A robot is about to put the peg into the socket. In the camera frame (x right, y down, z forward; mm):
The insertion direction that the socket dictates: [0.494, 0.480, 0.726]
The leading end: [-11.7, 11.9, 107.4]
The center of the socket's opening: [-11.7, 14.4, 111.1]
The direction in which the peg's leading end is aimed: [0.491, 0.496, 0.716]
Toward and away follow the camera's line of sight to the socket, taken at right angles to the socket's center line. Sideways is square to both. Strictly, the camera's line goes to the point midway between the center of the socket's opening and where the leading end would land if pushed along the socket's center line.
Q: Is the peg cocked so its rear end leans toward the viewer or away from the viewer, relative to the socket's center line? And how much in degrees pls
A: Away, 1°
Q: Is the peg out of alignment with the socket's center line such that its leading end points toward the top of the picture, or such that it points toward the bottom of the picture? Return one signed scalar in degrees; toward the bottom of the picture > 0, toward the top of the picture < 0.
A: 1
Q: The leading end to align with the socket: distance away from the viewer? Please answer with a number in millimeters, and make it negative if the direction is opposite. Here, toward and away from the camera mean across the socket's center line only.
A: 1.6
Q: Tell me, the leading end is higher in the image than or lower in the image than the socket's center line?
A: Higher
